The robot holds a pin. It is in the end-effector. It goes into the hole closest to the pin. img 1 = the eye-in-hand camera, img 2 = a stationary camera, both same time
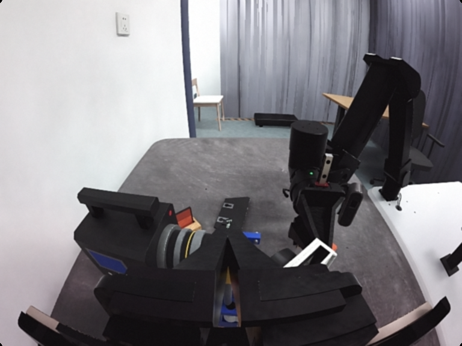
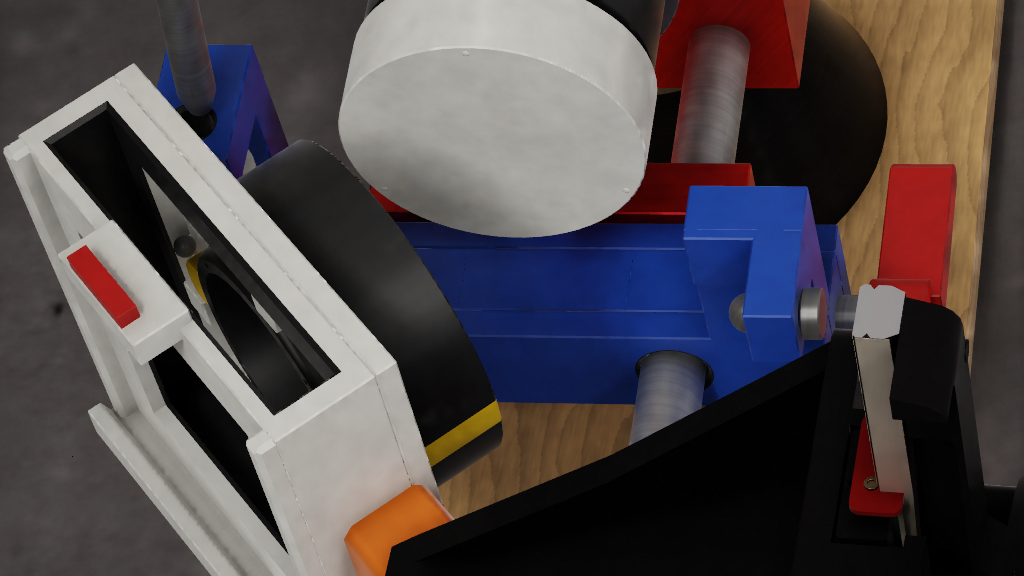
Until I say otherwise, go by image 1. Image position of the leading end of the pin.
(227, 303)
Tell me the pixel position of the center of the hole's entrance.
(230, 305)
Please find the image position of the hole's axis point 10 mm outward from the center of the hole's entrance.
(230, 302)
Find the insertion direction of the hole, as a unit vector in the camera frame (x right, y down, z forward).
[0.01, 0.83, 0.56]
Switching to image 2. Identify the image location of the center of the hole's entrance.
(191, 123)
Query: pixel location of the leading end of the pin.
(200, 107)
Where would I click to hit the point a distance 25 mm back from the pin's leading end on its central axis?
(180, 17)
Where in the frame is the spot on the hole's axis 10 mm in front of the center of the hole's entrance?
(177, 87)
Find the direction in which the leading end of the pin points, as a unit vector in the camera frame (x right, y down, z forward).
[0.07, 0.58, 0.81]
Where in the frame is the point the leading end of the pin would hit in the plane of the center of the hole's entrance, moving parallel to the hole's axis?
(201, 111)
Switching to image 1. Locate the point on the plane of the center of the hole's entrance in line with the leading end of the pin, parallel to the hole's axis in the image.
(227, 303)
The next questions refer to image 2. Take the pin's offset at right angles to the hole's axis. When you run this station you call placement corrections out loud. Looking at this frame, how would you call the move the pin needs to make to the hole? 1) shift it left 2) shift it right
1
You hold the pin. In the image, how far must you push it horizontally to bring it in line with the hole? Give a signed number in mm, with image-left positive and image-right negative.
+2 mm
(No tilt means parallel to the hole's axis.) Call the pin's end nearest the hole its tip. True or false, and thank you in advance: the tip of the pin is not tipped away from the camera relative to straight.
False
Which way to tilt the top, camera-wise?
Away from the camera.
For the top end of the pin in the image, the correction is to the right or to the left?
left
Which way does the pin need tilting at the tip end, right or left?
Right
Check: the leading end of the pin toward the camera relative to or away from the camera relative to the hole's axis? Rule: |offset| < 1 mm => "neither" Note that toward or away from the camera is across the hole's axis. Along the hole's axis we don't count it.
away
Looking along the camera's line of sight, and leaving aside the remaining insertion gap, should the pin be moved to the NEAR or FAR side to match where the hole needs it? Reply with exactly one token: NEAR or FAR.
NEAR
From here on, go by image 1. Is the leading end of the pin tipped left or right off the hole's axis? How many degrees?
left, 1°
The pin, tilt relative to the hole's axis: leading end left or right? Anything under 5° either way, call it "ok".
ok
